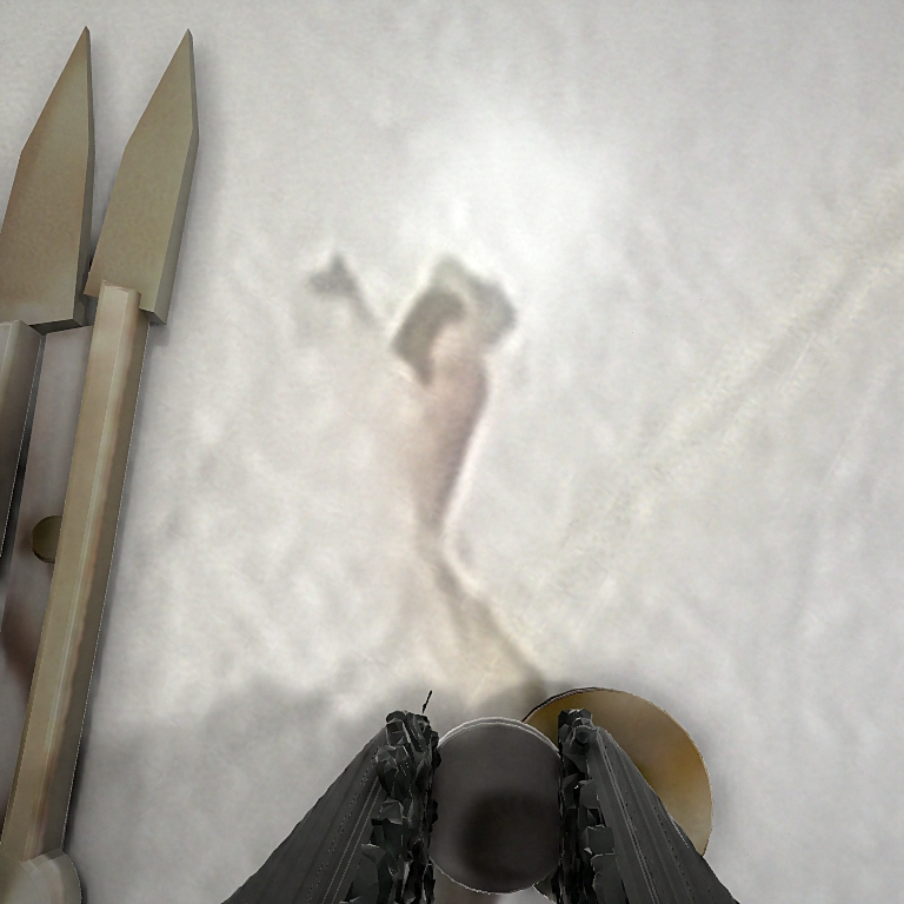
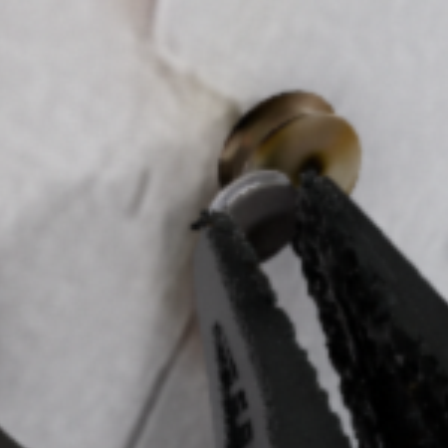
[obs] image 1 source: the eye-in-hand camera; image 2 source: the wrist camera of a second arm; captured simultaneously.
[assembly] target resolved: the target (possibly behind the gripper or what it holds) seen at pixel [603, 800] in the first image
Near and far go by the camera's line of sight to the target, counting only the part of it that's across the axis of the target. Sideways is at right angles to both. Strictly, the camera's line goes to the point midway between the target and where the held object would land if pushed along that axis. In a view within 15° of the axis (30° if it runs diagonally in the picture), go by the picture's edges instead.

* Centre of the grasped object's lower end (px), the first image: [495, 798]
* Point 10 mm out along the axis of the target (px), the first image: [613, 814]
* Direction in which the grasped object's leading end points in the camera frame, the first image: [0.06, 0.11, 0.99]
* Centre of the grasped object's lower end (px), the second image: [247, 212]
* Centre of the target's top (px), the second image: [301, 178]
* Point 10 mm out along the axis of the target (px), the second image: [330, 209]
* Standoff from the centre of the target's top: 3 mm
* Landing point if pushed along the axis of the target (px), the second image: [239, 203]
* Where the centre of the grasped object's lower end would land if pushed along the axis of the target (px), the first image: [495, 794]

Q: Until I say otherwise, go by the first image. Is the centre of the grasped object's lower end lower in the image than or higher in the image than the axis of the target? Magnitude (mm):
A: 1 mm higher

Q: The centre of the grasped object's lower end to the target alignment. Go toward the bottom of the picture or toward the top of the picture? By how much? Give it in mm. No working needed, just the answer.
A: 1 mm down

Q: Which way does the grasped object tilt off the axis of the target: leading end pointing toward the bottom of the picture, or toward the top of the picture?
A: Up

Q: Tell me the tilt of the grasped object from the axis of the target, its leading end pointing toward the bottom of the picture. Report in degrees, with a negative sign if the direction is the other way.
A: -7

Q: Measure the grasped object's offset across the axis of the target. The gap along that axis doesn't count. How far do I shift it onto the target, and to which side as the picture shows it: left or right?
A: 12 mm to the right
